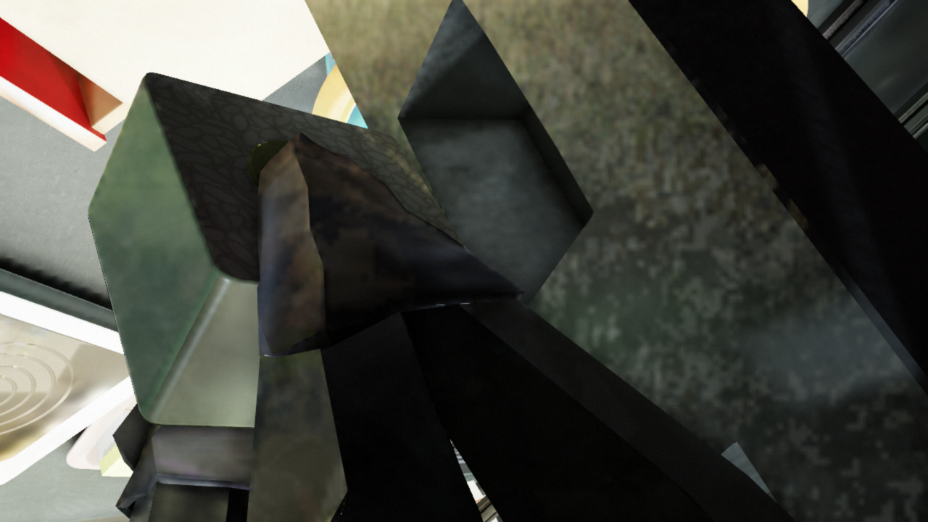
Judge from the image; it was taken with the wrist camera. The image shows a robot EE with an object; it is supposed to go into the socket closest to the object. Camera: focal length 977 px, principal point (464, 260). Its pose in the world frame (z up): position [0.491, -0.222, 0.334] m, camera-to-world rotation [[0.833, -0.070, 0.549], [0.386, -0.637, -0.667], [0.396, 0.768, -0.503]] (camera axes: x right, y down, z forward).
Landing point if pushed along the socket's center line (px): (442, 273)

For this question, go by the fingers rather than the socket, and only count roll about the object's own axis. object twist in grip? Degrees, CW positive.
-10°

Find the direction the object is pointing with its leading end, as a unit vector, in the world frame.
[0.97, -0.21, 0.09]

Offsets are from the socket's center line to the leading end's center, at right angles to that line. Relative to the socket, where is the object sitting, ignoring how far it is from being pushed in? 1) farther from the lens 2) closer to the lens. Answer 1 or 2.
1

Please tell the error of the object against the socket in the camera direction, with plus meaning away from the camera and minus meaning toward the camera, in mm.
+11.1 mm

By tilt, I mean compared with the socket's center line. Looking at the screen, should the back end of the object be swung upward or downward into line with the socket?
downward

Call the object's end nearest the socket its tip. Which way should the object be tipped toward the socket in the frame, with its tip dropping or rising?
rising
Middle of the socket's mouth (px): (482, 158)

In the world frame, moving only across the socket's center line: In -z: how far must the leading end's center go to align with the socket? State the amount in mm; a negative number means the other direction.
4.3

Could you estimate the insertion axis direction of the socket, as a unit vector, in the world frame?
[1.00, 0.00, 0.00]

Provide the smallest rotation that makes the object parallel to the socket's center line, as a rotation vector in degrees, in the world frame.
[0, 5, 12]
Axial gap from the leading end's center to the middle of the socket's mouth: 5.4 mm

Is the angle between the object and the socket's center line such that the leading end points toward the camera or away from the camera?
Away
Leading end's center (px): (408, 276)
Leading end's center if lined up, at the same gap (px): (446, 159)

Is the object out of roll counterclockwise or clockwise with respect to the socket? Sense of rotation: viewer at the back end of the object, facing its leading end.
Counterclockwise

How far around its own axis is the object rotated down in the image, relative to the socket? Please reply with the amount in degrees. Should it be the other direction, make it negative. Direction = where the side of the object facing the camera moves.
-9
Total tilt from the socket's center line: 13°
